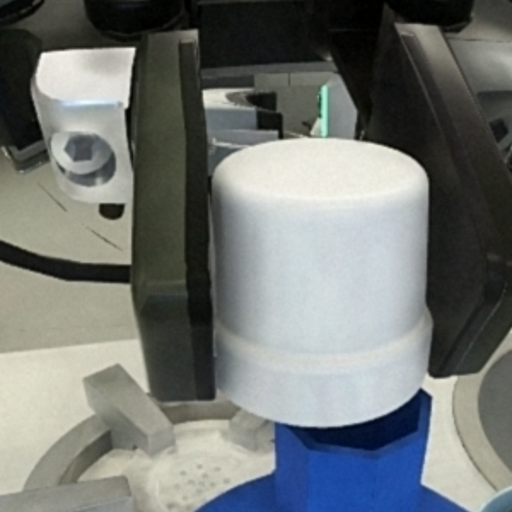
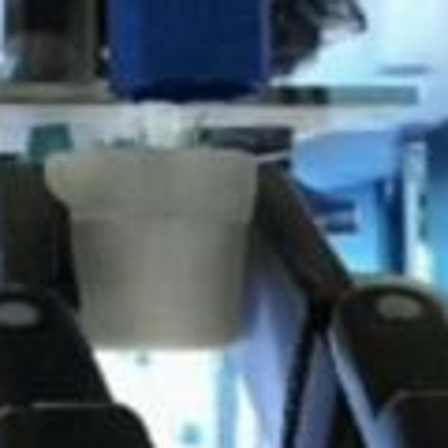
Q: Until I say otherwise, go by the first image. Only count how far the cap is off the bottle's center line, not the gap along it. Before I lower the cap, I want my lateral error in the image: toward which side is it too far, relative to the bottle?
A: The left.

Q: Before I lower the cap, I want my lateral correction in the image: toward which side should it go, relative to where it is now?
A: The right.

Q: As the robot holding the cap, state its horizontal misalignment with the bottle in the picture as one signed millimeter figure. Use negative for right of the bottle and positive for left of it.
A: +5 mm

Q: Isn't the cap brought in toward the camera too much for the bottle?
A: Yes

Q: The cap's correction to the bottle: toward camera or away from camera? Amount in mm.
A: Away from camera, 2 mm.
